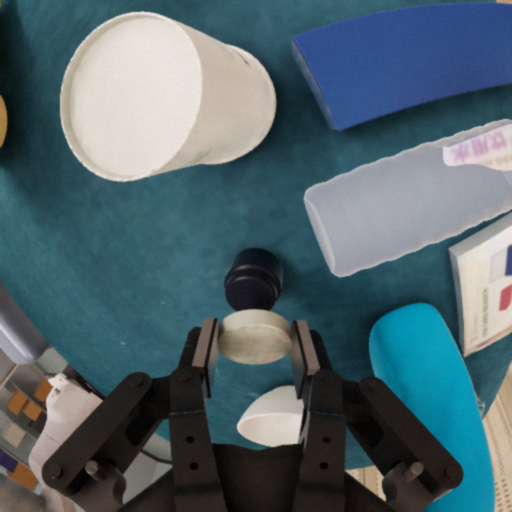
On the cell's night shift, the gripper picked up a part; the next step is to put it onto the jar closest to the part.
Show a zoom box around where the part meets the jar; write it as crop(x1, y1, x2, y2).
crop(200, 240, 350, 390)
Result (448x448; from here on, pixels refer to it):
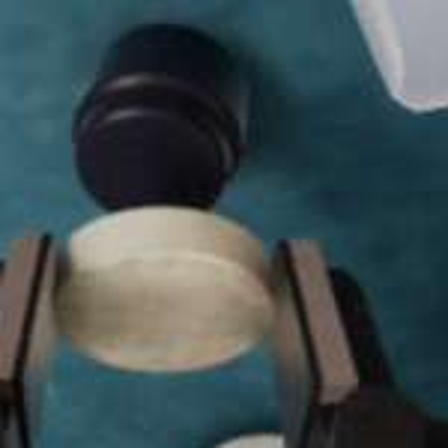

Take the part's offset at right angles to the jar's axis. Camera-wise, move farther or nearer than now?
Farther

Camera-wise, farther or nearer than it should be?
Nearer

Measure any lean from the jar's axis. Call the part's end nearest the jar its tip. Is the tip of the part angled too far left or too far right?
Too far left

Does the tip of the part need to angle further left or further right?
Further right

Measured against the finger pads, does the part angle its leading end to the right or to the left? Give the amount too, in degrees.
0 degrees

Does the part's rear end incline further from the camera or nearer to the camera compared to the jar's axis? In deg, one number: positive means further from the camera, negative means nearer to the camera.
+6

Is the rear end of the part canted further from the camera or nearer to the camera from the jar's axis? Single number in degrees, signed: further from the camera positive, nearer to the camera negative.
+6

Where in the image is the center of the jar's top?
(148, 173)

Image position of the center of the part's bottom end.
(162, 274)

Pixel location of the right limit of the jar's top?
(224, 190)

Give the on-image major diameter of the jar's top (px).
155

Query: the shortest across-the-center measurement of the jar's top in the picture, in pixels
117

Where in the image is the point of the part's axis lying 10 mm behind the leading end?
(162, 319)

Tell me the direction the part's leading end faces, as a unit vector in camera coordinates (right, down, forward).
[-0.01, -0.61, 0.79]

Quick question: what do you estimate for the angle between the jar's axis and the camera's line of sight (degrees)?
40

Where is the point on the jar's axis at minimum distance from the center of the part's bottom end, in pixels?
(120, 281)

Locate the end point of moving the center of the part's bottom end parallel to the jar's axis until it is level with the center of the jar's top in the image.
(184, 165)
